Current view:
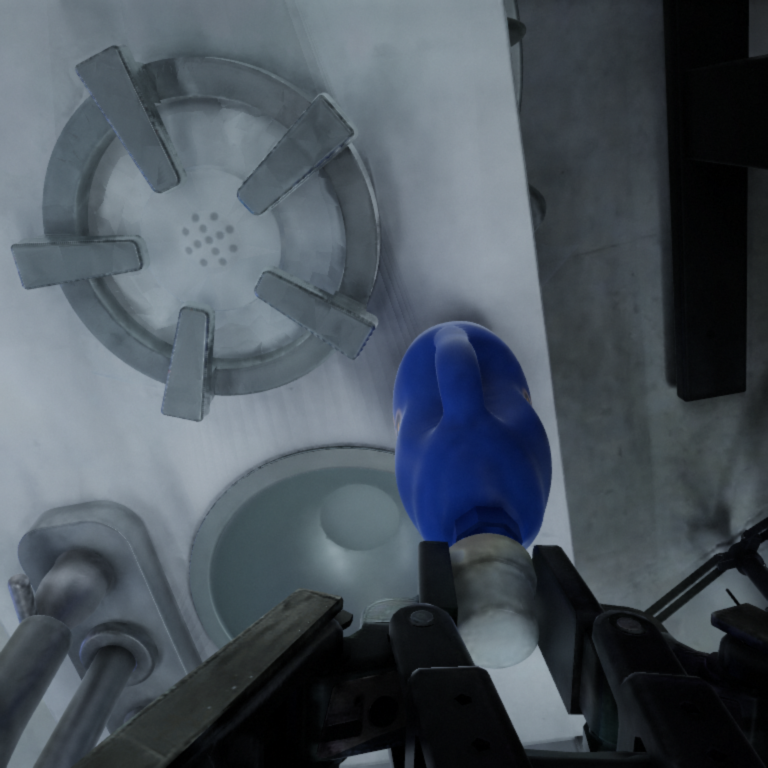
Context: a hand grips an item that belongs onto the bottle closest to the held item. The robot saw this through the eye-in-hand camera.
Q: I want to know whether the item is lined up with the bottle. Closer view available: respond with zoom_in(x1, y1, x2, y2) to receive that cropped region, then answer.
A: zoom_in(380, 420, 630, 670)
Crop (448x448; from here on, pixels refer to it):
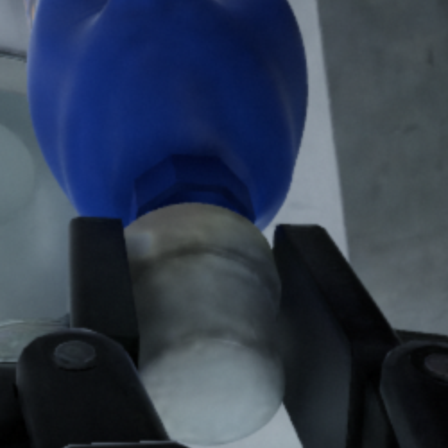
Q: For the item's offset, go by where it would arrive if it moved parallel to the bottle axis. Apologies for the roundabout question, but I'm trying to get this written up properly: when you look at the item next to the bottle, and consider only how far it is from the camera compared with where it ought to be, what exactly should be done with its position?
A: Move it farther from the camera
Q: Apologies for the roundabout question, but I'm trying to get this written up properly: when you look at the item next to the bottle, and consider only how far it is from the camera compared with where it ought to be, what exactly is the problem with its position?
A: It's too close to the camera
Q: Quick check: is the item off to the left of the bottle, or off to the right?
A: It's off to the left.
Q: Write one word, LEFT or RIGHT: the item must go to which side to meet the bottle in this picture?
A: RIGHT
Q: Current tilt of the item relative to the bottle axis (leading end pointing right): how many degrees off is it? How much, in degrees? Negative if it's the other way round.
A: 0
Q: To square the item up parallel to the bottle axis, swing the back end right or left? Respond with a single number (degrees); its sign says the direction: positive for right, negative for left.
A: 0
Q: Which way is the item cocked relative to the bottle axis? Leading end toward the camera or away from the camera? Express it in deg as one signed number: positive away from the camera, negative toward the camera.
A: -1
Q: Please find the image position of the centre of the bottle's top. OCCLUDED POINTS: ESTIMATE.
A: [194, 234]
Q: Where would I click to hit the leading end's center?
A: [188, 270]
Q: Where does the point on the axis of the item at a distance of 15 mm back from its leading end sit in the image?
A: [201, 344]
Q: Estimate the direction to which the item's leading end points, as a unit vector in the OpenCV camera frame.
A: [0.03, -0.40, 0.92]
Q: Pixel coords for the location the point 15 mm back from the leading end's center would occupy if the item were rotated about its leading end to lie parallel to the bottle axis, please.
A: [201, 343]
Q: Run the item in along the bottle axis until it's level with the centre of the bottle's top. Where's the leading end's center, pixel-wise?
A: [178, 216]
